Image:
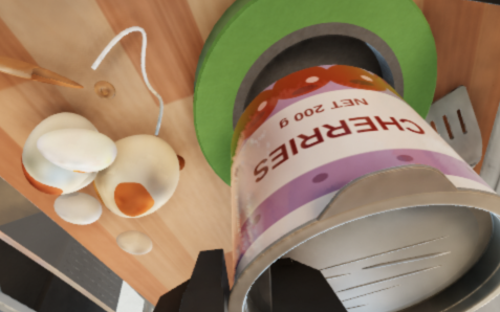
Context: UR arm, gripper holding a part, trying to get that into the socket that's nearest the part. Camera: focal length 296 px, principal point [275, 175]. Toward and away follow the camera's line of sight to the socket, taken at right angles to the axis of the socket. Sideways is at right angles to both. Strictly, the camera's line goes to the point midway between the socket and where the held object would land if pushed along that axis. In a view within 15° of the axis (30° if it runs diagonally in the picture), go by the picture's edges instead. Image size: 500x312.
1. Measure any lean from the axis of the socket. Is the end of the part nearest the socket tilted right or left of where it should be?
right
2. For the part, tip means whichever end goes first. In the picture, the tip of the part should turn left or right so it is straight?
left
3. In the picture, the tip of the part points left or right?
right
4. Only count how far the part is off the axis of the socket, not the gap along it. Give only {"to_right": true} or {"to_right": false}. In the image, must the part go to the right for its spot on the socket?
{"to_right": true}
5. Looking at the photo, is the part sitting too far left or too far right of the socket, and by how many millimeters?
Too far left, 7 mm
